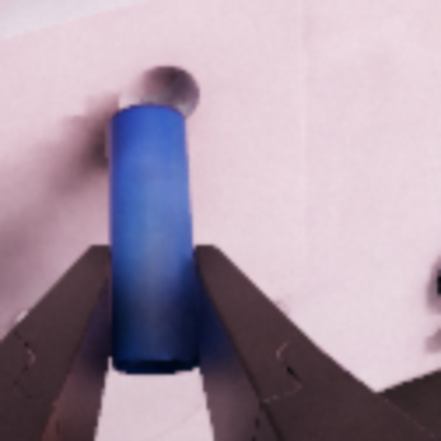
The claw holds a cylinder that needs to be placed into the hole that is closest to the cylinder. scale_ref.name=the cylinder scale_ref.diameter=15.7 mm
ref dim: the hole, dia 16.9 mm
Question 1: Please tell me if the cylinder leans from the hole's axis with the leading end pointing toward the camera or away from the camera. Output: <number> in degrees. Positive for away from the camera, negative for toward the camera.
-18
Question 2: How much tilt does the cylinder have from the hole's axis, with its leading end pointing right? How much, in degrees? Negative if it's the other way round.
17
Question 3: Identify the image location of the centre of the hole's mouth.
(160, 100)
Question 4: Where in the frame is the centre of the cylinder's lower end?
(147, 121)
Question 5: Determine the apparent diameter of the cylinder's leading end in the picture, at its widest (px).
79 px
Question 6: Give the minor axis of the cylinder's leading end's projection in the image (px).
39 px
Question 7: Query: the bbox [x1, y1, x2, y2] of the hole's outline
[120, 66, 199, 132]
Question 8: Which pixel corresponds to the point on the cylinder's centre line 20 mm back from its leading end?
(150, 214)
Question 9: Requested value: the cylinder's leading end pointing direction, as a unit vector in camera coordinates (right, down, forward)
[-0.04, -0.93, 0.37]
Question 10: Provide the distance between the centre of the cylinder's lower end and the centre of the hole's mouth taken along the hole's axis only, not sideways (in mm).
5.8 mm
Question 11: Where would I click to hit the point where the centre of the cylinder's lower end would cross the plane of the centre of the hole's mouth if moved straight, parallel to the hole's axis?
(140, 104)
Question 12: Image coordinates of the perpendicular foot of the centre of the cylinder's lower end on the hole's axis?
(167, 117)
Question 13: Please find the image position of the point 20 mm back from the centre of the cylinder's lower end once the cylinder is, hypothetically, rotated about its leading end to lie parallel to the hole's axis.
(172, 188)
